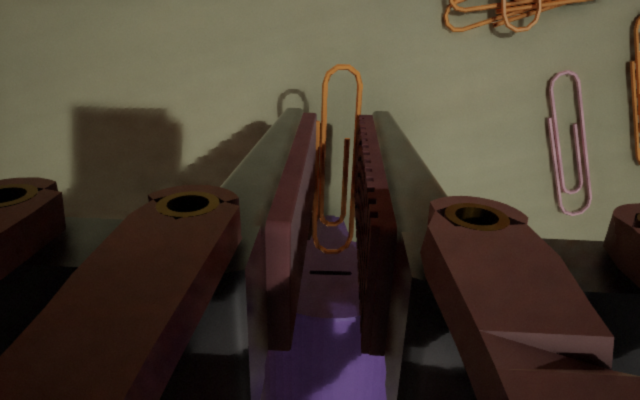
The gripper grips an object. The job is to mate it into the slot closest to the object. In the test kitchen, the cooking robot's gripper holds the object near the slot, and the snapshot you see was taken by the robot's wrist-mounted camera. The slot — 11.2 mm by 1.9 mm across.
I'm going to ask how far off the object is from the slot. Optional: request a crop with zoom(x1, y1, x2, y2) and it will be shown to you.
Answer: zoom(200, 80, 430, 310)
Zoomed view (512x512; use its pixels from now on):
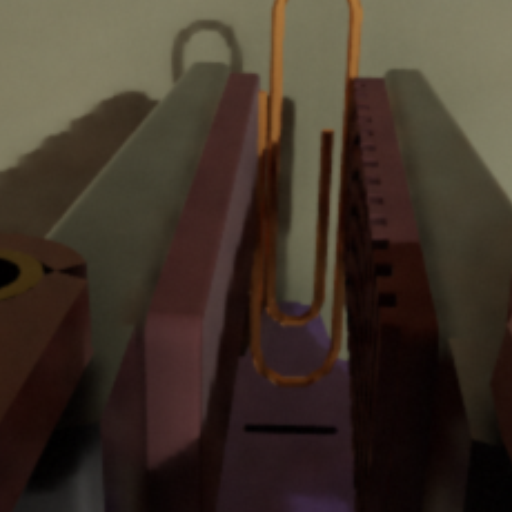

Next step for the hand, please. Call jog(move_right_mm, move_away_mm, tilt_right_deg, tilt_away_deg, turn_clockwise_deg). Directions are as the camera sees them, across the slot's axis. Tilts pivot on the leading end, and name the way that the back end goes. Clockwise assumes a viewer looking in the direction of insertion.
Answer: jog(-0.3, -0.2, -1, 2, 4)

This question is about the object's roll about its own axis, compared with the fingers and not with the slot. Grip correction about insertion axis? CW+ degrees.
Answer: +6°

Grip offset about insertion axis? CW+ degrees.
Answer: -6°

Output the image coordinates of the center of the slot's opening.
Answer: (290, 429)

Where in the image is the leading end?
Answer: (293, 386)

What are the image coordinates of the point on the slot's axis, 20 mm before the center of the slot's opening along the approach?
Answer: (294, 271)

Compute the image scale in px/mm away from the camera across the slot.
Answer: 4.5

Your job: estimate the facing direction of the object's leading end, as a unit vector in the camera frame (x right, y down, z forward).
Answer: [-0.03, 0.91, 0.41]

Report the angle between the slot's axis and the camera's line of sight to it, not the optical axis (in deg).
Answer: 59 deg

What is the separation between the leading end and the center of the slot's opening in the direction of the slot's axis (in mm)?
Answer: 6 mm

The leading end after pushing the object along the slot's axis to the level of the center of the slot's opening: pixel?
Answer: (292, 428)
